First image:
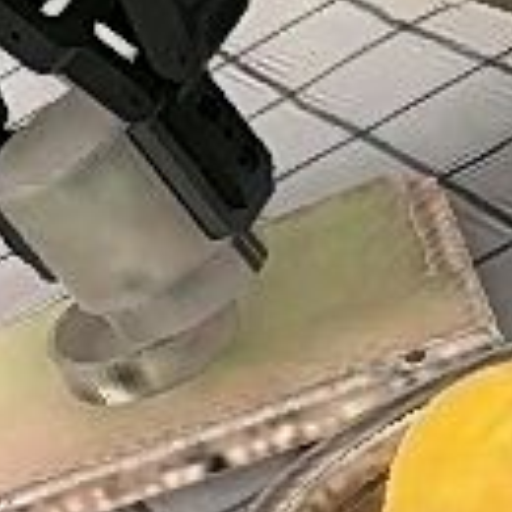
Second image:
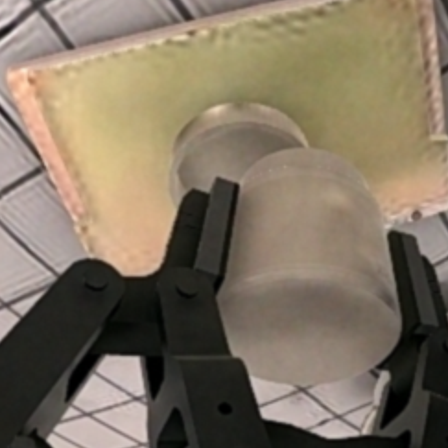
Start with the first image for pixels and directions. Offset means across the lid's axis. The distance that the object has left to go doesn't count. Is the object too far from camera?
No
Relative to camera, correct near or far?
Far
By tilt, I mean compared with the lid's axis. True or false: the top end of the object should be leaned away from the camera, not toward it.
False
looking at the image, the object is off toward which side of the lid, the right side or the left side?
the right side
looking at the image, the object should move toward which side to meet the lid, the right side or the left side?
the left side
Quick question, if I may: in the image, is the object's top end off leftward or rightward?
It is off 10° leftward.
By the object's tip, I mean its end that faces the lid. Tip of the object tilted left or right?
Right
